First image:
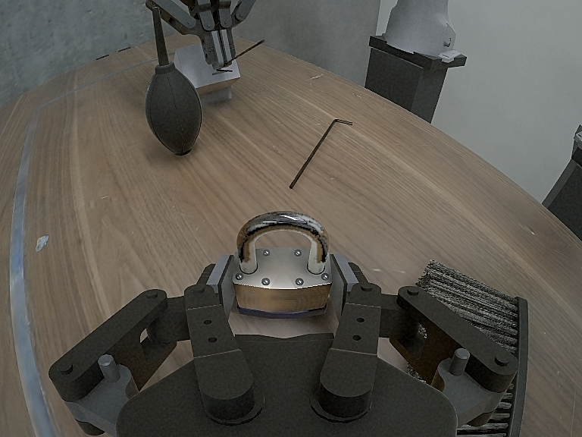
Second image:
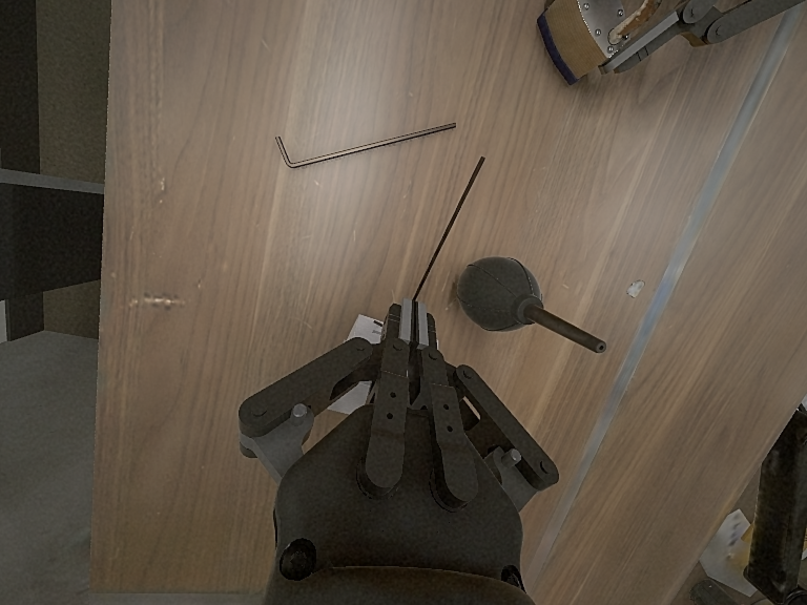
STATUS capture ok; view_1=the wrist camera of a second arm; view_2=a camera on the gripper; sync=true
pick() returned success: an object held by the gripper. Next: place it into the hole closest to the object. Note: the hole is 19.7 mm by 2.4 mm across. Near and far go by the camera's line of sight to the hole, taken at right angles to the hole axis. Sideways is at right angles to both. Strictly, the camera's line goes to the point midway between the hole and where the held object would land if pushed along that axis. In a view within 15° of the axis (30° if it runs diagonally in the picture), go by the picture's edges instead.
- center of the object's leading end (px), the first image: (223, 70)
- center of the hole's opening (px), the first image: (220, 72)
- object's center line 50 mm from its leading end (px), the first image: (240, 60)
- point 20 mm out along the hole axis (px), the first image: (224, 67)
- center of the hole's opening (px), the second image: (386, 335)
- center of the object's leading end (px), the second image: (385, 328)
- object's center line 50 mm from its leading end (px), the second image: (410, 271)
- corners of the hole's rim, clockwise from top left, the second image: (372, 329), (399, 338), (398, 340), (372, 332)
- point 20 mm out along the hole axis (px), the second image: (396, 318)
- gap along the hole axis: 5.9 mm
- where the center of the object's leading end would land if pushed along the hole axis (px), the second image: (382, 333)
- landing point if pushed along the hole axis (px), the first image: (222, 72)

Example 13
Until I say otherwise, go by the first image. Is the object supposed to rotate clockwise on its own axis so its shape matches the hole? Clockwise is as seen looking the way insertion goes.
no

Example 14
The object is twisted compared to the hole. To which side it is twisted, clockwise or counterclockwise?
Clockwise

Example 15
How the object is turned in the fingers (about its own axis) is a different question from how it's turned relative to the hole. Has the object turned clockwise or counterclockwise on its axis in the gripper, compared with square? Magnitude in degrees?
clockwise, 15°

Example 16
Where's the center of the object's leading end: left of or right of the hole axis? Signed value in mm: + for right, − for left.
2.7

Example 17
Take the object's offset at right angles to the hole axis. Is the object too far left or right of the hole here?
right

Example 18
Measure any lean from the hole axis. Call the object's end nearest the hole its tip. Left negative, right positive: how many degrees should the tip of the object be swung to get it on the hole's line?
6°

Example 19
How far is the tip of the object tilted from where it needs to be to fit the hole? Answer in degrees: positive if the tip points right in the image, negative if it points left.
-6°

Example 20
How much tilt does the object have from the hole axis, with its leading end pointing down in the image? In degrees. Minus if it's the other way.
-4

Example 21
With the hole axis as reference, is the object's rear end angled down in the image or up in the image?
down

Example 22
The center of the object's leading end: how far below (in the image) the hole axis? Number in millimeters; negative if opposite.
-0.3

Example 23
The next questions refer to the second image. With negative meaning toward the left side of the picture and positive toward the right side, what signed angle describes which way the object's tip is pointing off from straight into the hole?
+6°
